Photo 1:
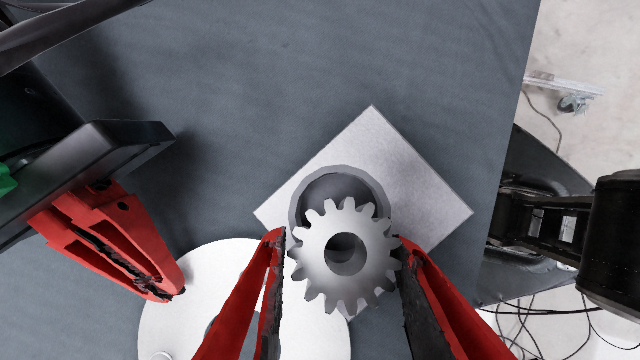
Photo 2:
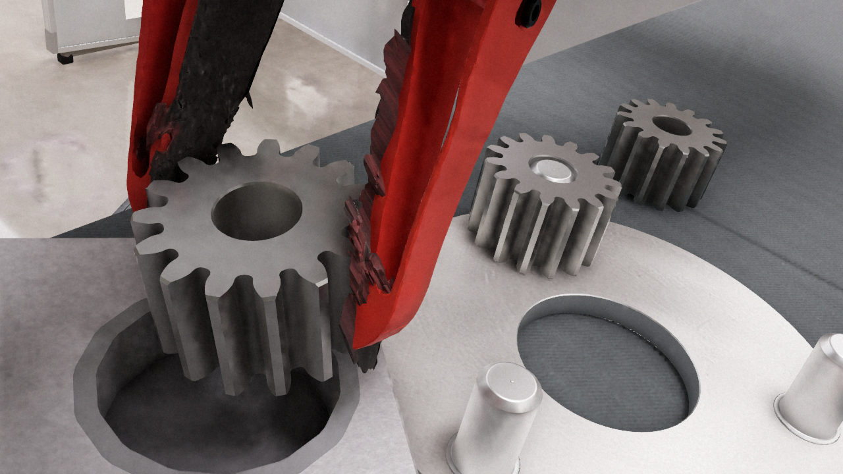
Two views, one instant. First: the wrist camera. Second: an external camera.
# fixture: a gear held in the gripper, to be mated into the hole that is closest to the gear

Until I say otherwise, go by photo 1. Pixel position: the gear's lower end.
(339, 246)
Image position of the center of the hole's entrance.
(338, 215)
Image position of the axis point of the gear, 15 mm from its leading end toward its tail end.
(342, 250)
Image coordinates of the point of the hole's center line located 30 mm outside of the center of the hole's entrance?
(340, 226)
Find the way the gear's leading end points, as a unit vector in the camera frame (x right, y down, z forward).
[-0.01, 0.18, 0.98]
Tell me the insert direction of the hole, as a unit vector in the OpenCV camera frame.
[0.06, 0.02, 1.00]
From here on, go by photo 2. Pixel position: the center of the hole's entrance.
(222, 374)
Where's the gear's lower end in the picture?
(269, 308)
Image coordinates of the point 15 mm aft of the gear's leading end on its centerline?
(262, 253)
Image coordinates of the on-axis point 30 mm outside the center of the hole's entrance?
(229, 249)
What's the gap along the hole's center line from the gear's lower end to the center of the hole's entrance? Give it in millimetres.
7 mm
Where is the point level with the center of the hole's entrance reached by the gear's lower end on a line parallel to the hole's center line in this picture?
(266, 335)
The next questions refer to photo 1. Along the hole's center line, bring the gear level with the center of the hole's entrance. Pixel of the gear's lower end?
(338, 242)
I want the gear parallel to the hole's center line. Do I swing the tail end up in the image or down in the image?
Down
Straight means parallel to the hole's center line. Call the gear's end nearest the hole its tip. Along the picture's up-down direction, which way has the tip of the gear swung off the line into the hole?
Downward
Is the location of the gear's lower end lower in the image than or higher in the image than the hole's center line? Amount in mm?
13 mm lower
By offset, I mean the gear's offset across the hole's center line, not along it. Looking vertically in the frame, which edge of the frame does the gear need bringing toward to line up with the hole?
The top edge
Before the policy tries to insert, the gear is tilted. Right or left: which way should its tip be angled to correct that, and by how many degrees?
Right, 4 degrees
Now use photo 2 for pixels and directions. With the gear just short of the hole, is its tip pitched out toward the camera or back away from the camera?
Back away from the camera
